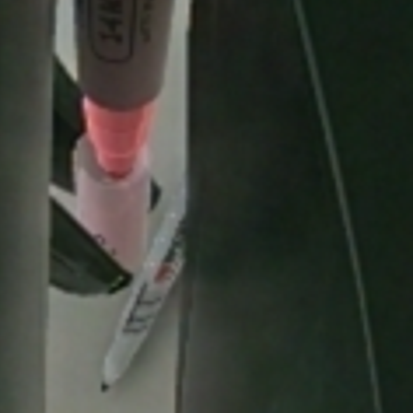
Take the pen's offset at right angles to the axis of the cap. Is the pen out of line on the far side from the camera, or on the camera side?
On the camera side, 5.6 mm.
